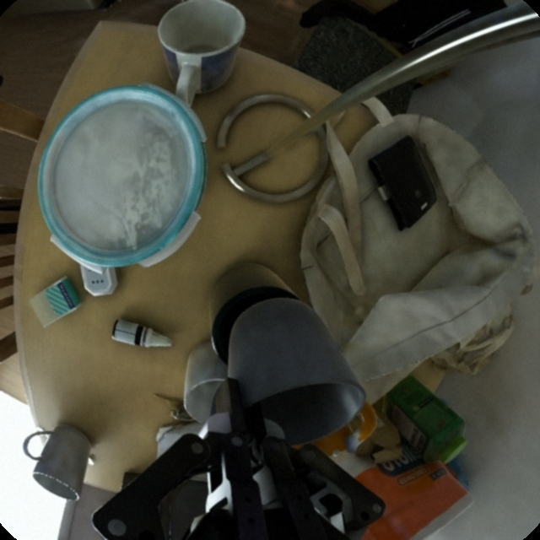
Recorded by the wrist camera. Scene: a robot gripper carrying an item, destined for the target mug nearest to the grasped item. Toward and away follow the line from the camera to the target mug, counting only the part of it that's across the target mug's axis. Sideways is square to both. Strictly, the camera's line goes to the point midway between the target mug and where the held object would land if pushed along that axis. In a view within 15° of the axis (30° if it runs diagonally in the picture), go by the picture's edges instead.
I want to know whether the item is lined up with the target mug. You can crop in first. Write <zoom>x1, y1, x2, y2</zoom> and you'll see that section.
<zoom>150, 230, 410, 490</zoom>
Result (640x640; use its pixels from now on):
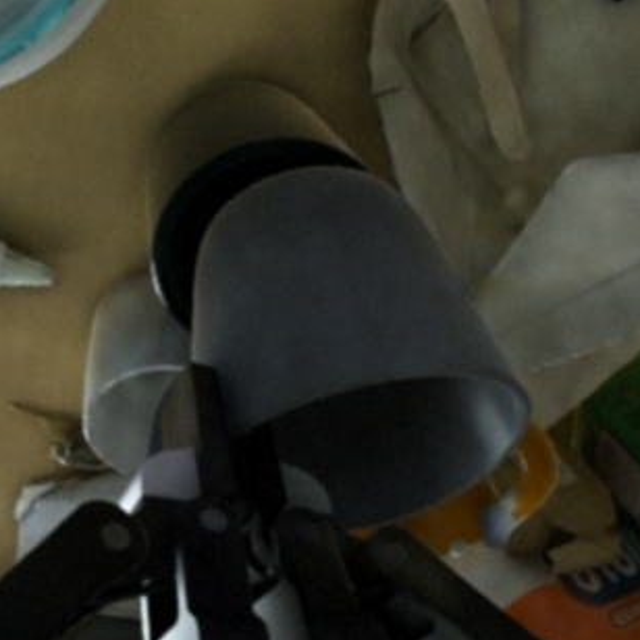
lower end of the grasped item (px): (309, 254)
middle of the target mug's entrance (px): (278, 259)
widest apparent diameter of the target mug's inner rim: 225 px
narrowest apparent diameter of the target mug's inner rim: 189 px
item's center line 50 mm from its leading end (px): (341, 369)
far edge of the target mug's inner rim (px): (318, 336)
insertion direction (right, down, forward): [-0.24, -0.25, 0.94]
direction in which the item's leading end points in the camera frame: [-0.17, -0.48, 0.86]
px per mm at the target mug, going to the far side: 2.2
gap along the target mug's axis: 20.3 mm
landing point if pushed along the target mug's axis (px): (295, 228)
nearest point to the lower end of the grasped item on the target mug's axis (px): (291, 286)
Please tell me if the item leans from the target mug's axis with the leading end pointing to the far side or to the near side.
near side
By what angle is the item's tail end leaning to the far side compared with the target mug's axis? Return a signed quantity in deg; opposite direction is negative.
11
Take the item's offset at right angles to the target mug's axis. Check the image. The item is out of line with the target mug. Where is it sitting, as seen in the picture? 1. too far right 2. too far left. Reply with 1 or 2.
1
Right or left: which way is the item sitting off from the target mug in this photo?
right
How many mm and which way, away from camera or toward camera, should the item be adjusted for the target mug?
9.0 mm away from the camera.
